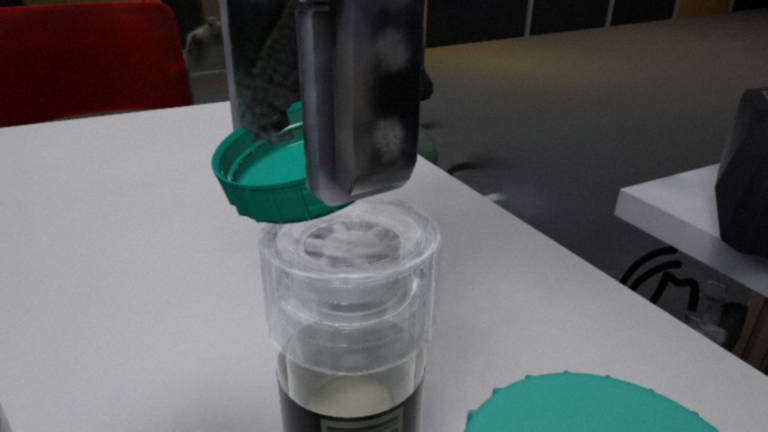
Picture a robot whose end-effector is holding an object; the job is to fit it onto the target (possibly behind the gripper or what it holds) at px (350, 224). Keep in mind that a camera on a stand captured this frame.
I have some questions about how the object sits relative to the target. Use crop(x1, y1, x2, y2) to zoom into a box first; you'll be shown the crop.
crop(180, 30, 540, 390)
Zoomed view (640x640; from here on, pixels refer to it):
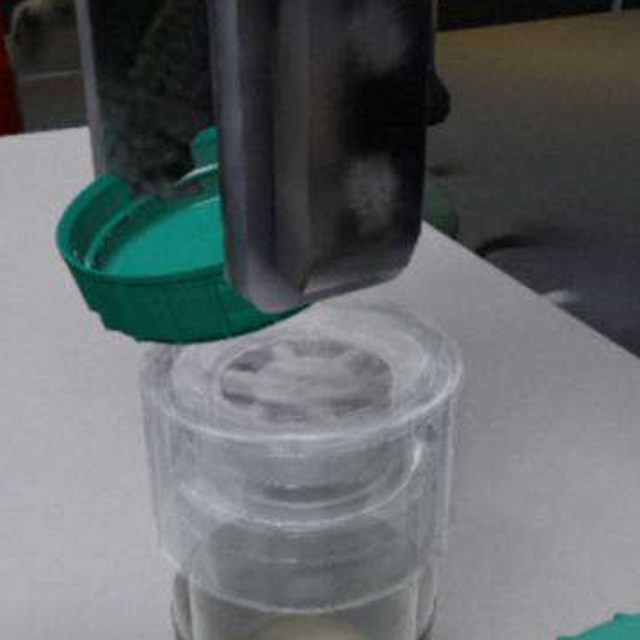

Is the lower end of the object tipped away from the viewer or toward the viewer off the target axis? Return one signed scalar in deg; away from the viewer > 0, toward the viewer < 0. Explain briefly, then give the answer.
If it were straight, the object would be seen about 67° from end-on
It's seen about 60° from end-on
Its tail end leans 67 - 60 = 7° toward the viewer, so its lower end points away from the viewer
=> 7

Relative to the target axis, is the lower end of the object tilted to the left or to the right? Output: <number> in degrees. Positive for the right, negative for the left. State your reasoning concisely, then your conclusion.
Lower end at [233, 264]
10 mm back along its center line: [212, 200]
If it were straight, that would be at [229, 194]
The difference has a component of 17.5 px to the left
At about 7.66 px/mm, that's 17.5 / 7.66 = 2.3 mm
Its tail end leans asin(2.3 / 10) = 13° that way, so its lower end points to the right
=> 13

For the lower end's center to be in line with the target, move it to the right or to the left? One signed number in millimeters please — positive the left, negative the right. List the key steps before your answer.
Lower end at [233, 264], target at [303, 345]
Gap along the axis ≈ 13.0 mm
Pushed straight on, it lands at [237, 347]
Its miss has a component of 65.8 px to the left
Scale that way ≈ 7.0 px/mm
Offset = 65.8 / 7.0 = 9.4 mm
=> -9.4

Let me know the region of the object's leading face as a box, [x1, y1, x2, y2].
[93, 191, 373, 353]

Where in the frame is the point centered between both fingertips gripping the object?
[232, 234]

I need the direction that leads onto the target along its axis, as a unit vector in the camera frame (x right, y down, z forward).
[-0.01, 0.89, 0.46]

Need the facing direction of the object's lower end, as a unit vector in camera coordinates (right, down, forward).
[0.20, 0.79, 0.58]
